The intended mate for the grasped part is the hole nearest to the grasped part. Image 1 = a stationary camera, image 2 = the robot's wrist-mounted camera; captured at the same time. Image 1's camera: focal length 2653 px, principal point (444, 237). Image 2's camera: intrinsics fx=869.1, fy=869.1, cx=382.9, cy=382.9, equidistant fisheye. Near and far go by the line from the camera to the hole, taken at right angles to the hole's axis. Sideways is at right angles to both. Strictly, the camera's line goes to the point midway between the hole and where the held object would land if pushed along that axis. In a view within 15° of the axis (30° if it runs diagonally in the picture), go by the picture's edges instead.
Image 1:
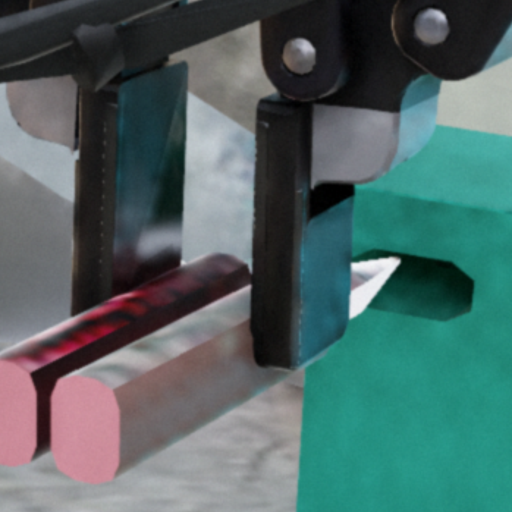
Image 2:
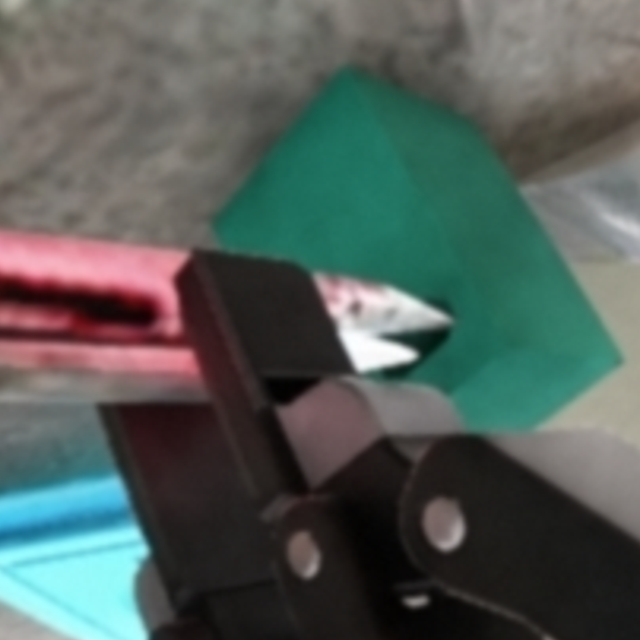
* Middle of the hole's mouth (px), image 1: (409, 285)
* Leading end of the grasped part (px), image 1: (367, 254)
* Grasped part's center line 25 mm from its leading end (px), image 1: (302, 288)
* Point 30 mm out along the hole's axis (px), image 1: (333, 330)
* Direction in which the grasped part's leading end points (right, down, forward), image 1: [0.37, -0.20, 0.91]
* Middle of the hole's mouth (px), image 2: (414, 339)
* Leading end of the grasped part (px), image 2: (435, 339)
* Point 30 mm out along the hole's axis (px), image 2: (308, 328)
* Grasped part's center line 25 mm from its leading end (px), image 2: (347, 331)
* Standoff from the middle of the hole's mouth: 3 mm
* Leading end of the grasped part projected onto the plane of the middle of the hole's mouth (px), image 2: (445, 340)
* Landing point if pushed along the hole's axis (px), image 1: (375, 250)
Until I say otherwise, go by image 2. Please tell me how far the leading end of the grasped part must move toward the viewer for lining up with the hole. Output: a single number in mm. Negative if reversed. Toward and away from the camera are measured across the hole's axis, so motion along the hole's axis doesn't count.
-8
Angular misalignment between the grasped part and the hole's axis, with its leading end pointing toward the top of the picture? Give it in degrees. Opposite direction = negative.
1
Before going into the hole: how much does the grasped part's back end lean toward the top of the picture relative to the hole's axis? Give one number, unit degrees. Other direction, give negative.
-1
